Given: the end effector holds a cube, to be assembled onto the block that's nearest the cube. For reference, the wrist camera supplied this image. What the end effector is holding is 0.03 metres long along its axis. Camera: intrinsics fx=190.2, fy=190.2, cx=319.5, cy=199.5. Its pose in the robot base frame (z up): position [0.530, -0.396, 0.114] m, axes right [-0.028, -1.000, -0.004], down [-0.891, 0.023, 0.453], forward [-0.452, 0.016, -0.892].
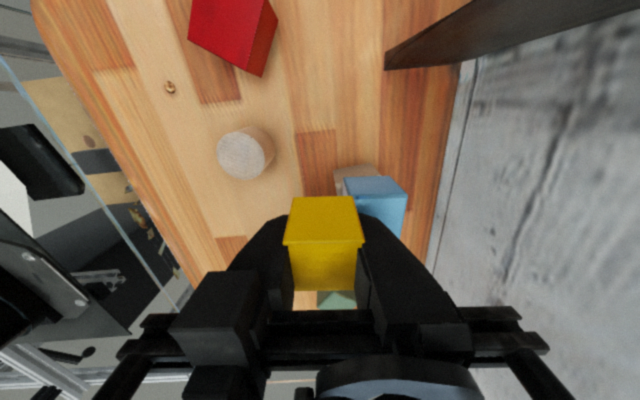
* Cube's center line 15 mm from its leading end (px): (323, 241)
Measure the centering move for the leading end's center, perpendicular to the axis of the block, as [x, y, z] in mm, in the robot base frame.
[-19.6, -27.9, 0.0]
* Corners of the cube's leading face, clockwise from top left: (292, 196), (352, 194), (349, 239), (297, 240)
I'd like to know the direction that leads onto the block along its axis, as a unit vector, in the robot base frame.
[0.00, 0.00, -1.00]
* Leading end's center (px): (323, 219)
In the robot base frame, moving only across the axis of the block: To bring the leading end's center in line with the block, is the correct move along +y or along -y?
-y
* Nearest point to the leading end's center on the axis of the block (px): (375, 248)
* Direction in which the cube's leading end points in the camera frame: [0.00, -0.53, 0.85]
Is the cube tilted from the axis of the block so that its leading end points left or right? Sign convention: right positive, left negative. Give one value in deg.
1
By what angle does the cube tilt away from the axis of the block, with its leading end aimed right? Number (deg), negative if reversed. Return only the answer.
1
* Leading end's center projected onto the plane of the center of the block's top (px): (322, 215)
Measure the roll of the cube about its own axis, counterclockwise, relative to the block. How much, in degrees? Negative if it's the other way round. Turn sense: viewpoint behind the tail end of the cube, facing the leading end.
0
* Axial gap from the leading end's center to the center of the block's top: 3 mm
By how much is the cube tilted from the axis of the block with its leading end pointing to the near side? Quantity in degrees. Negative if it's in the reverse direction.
5
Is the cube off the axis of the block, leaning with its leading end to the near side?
Yes
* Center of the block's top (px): (373, 244)
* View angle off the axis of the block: 42°
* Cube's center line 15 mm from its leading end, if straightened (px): (323, 238)
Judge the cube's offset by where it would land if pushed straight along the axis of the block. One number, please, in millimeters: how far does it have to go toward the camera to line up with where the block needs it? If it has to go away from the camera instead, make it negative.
-25 mm
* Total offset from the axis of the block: 34 mm
